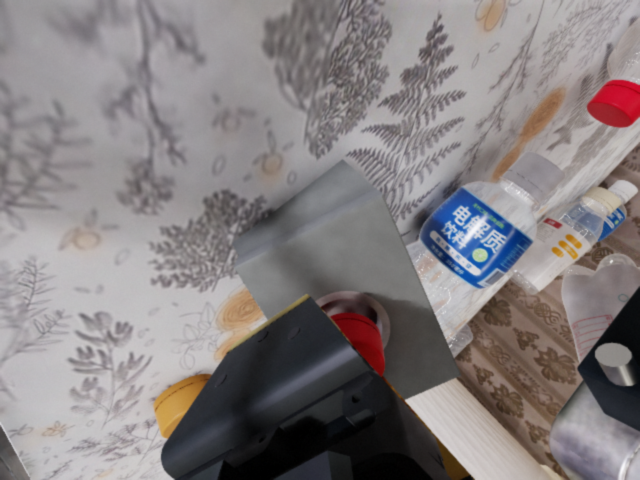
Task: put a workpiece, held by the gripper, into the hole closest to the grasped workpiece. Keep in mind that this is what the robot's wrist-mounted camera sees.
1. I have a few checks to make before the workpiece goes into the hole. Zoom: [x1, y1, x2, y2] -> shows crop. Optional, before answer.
[290, 260, 420, 390]
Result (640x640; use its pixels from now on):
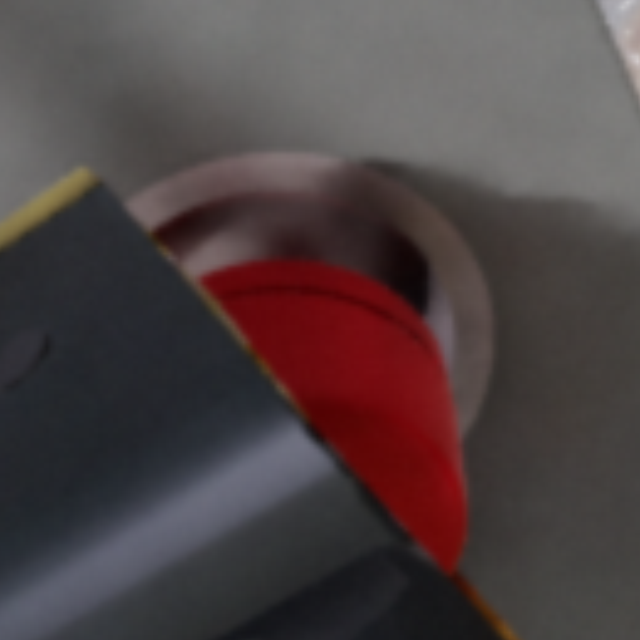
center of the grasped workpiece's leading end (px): (283, 387)
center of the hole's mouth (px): (267, 359)
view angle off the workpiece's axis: 42.8°
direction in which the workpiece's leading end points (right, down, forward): [0.05, -0.44, 0.90]
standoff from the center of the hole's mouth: 2.8 mm
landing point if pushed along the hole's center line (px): (278, 369)
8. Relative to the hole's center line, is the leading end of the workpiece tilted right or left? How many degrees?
8.4° right
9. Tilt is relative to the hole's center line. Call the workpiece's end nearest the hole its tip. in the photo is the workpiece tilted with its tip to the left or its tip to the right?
right
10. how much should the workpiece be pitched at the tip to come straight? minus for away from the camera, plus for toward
-6.0°
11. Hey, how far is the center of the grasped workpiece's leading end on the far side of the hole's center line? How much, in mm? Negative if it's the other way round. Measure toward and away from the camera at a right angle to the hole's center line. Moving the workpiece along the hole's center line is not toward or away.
1.4
